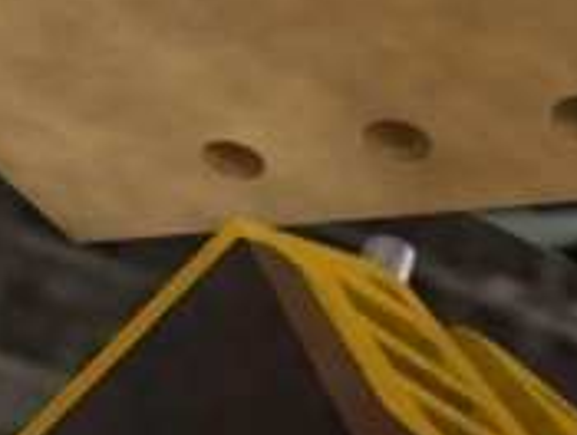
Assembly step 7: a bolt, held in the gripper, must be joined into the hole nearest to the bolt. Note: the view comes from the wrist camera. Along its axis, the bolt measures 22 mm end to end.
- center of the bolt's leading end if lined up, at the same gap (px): (368, 251)
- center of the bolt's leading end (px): (389, 250)
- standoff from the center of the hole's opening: 14 mm
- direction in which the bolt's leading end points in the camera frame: [0.29, -0.84, 0.46]
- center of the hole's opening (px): (397, 141)
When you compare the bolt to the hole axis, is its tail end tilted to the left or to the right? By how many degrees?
left, 3°
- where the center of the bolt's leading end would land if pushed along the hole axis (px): (417, 138)
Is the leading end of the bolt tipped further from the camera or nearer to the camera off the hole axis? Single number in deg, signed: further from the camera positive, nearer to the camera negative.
3
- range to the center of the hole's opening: 16.2 cm
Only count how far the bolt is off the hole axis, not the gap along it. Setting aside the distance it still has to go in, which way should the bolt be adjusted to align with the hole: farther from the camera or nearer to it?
Farther
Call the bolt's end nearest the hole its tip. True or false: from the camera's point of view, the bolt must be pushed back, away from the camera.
True
